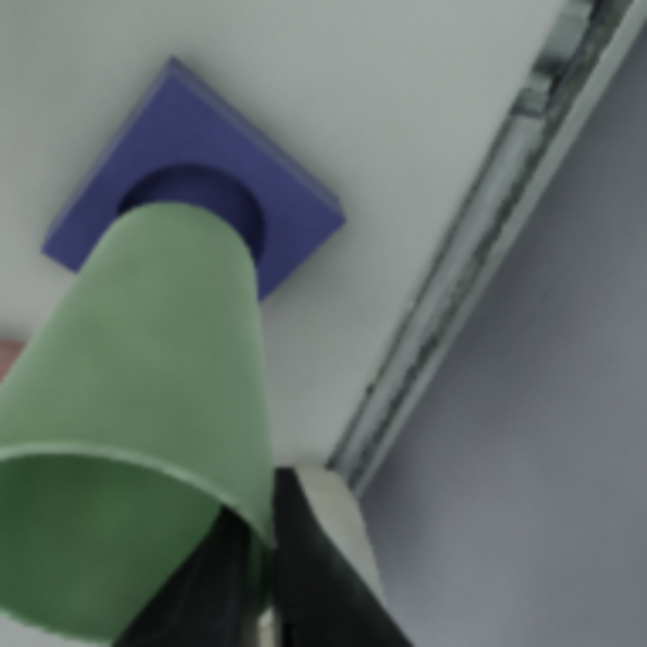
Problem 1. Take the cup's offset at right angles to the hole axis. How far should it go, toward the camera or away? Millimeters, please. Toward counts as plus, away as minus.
-10.7 mm

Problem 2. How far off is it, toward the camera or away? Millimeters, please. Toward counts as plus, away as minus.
+10.7 mm

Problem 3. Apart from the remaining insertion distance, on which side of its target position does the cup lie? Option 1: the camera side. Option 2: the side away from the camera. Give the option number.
1

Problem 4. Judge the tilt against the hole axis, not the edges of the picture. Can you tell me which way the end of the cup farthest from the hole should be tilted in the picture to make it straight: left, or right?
Right

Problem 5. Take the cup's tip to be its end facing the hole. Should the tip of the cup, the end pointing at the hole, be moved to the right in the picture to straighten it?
No

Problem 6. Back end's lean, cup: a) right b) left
b

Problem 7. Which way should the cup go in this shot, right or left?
It should go right.
